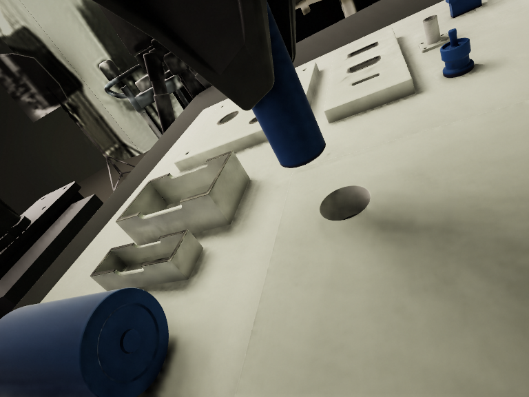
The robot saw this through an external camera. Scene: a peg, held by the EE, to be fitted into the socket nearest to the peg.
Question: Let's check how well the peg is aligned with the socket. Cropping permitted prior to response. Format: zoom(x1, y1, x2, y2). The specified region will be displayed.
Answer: zoom(210, 50, 430, 270)
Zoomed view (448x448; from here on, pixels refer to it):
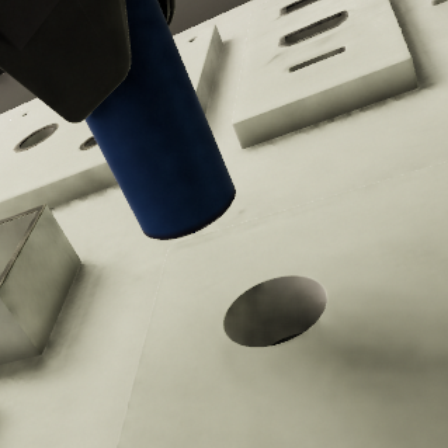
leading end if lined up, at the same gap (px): [227, 204]
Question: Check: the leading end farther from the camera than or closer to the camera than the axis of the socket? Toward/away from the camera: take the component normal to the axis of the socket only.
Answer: farther
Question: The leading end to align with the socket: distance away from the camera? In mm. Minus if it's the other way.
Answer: -3.6
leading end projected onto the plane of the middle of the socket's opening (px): [237, 311]
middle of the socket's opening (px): [273, 309]
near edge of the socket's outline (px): [288, 339]
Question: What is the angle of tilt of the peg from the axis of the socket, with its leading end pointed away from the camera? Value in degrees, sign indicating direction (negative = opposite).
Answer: 0
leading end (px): [189, 211]
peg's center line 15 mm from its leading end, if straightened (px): [148, 127]
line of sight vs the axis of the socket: 53°
